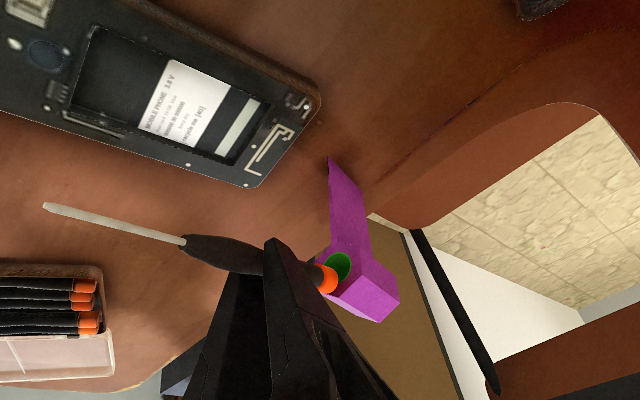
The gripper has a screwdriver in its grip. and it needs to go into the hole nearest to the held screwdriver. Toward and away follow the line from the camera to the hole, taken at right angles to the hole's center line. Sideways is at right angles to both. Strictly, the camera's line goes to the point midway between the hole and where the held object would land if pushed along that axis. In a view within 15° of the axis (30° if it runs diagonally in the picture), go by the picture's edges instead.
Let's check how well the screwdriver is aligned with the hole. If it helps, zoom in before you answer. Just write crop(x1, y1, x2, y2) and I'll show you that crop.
crop(280, 220, 400, 340)
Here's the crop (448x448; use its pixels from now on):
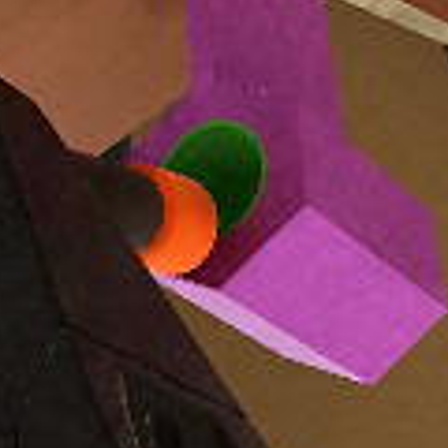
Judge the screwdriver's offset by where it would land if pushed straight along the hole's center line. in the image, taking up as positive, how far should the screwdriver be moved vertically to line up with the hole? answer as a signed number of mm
+6.6 mm
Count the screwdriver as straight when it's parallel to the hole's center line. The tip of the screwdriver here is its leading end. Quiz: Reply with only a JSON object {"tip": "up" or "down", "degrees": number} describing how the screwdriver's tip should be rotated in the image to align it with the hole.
{"tip": "down", "degrees": 8.2}
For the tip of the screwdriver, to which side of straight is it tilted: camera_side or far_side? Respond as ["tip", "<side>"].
["tip", "far_side"]
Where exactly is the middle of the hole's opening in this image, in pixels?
x=210, y=180
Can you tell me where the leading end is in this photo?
x=177, y=226
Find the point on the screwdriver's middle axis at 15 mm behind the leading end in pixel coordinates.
x=114, y=209
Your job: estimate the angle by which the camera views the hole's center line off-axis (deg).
38.9 deg
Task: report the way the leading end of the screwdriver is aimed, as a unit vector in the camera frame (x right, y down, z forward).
[0.48, 0.28, 0.83]
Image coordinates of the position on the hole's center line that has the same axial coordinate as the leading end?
x=195, y=169
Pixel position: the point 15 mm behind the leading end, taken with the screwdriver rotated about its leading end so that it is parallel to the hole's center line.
x=106, y=179
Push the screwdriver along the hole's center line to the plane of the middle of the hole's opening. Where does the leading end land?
x=193, y=235
